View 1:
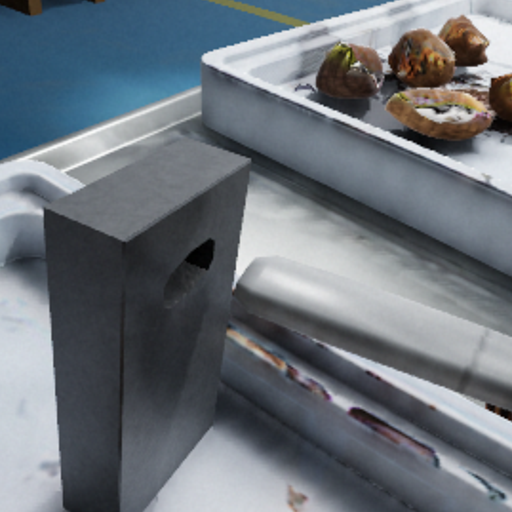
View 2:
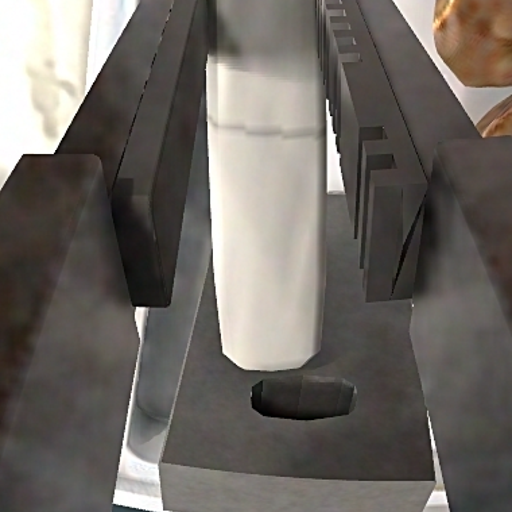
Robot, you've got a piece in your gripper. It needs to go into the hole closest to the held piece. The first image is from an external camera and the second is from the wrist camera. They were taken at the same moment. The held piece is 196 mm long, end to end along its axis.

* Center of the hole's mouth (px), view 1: (190, 272)
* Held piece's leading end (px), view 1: (242, 274)
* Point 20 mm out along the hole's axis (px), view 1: (261, 303)
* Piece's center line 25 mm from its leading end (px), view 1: (335, 309)
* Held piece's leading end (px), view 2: (271, 363)
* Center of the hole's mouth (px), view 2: (304, 397)
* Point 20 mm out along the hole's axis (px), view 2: (314, 337)
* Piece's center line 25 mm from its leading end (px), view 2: (271, 275)
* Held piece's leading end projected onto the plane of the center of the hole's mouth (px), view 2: (268, 393)
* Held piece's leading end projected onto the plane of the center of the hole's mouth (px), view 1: (206, 260)
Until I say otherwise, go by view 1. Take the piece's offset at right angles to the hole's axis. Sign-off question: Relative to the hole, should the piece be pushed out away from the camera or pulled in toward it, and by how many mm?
In toward the camera, 6 mm
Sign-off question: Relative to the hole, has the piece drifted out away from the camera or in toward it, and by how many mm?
Out away from the camera, 6 mm
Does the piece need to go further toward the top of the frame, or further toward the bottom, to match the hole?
Further toward the bottom
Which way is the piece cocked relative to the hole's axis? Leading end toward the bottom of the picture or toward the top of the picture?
Down
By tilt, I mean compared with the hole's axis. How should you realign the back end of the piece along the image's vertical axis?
Tilt it down
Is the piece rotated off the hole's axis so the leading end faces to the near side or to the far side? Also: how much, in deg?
Near side, 3°
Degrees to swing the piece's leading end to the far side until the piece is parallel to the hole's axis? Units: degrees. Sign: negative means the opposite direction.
3
